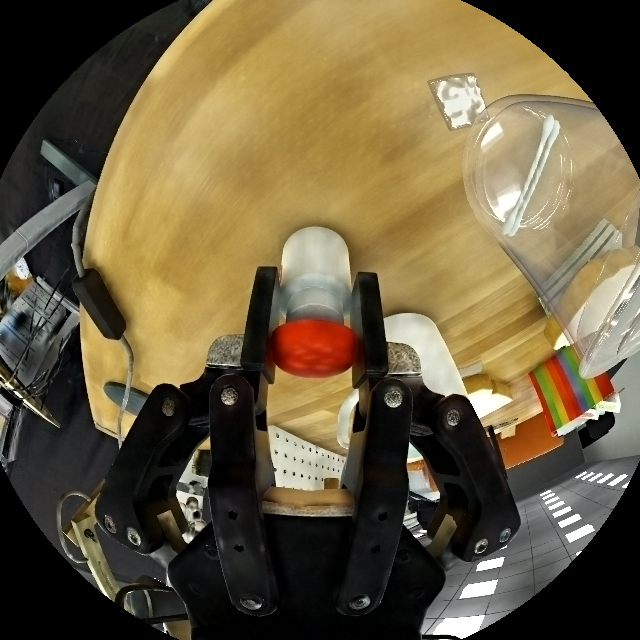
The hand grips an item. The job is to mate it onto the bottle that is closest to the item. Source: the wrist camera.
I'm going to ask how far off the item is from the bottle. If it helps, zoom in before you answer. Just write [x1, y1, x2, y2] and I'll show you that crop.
[240, 250, 400, 410]
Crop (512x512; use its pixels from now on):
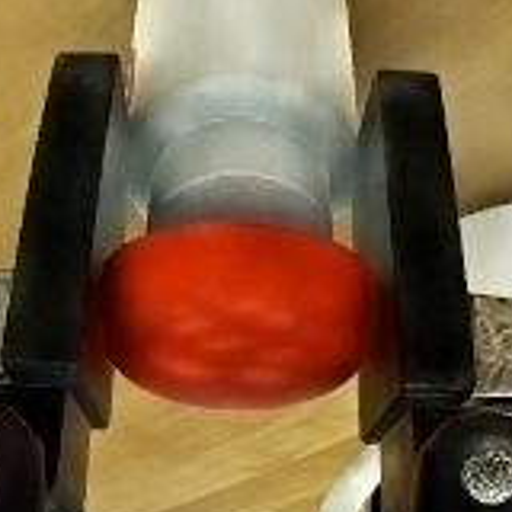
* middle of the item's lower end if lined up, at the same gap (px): (238, 301)
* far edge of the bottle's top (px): (238, 302)
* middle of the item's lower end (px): (237, 287)
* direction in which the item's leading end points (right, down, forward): [0.02, -0.87, 0.49]

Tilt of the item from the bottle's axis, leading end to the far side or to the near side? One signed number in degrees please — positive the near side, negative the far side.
14

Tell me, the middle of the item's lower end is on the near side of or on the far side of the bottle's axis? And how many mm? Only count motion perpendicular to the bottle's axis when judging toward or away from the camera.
near side, 2.4 mm

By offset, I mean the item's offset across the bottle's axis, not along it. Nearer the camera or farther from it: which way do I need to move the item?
Farther from it.
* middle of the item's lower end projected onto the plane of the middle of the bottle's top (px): (237, 230)

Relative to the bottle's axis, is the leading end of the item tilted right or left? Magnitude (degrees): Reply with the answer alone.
right, 1 deg
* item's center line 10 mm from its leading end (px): (234, 376)
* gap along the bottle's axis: 8.3 mm
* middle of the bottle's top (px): (238, 244)
